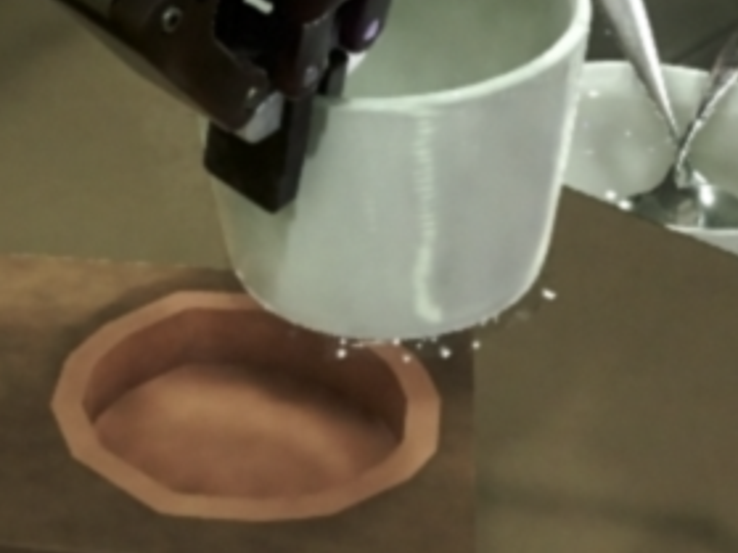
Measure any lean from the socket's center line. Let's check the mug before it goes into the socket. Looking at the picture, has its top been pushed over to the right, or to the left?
Left
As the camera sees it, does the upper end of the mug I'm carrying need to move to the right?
Yes
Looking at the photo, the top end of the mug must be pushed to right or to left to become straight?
right
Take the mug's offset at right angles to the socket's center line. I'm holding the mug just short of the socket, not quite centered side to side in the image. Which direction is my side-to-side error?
Rightward.
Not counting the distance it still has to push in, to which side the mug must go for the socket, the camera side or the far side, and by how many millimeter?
To the camera side, 10.3 mm.
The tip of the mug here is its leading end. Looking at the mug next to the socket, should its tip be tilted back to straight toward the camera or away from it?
Its tip should be tilted back toward the camera.
